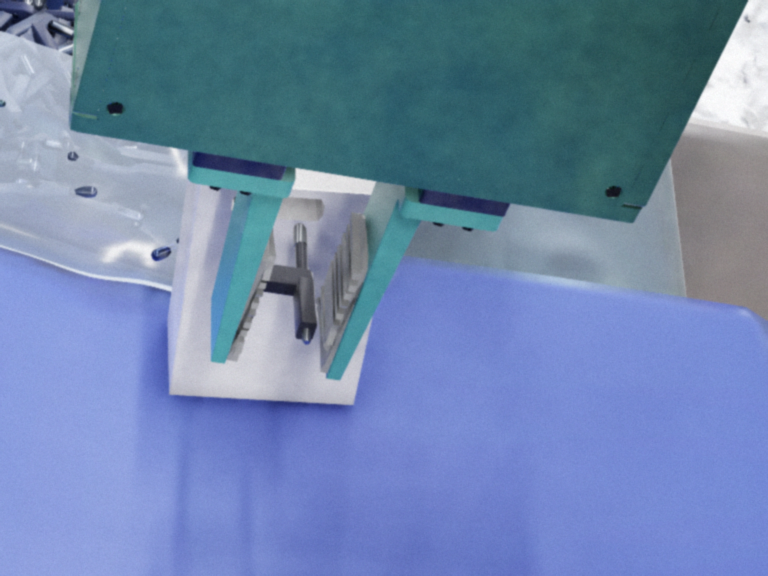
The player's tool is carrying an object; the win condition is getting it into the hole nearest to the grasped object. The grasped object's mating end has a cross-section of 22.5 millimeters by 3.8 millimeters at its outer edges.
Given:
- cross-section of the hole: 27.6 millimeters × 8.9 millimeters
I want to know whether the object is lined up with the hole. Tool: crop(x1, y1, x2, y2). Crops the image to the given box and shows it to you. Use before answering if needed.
crop(140, 150, 360, 370)
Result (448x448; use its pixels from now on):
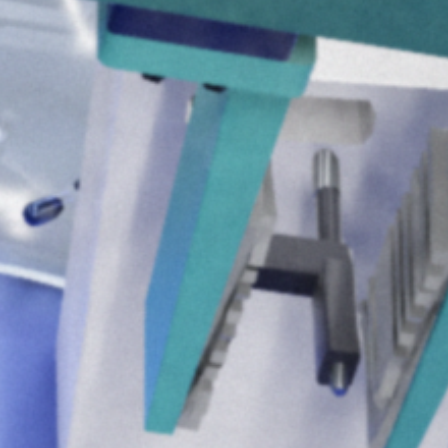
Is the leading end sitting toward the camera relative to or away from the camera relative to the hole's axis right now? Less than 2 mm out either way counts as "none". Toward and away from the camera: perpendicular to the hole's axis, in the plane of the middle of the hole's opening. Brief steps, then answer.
Leading end at [262, 144], hole at [281, 117]
Gap along the axis ≈ 2.8 mm
Pushed straight in, it lands at [261, 131]
Its miss has a component of 13.1 px away from the camera
Scale that way ≈ 5.1 px/mm
Offset = 13.1 / 5.1 = 2.6 mm
Answer: Away
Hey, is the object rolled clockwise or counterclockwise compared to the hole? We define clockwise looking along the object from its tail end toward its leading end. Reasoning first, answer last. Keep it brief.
Across its leading end, its midline runs from [187, 133] to [337, 156]
Matched to the hole, that would run from [185, 139] to [338, 150]
So it's rolled about 6° clockwise
Answer: Clockwise
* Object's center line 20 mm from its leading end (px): [267, 238]
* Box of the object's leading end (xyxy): [187, 125, 336, 163]
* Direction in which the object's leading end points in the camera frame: [-0.07, -0.69, 0.72]
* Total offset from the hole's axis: 3.9 mm
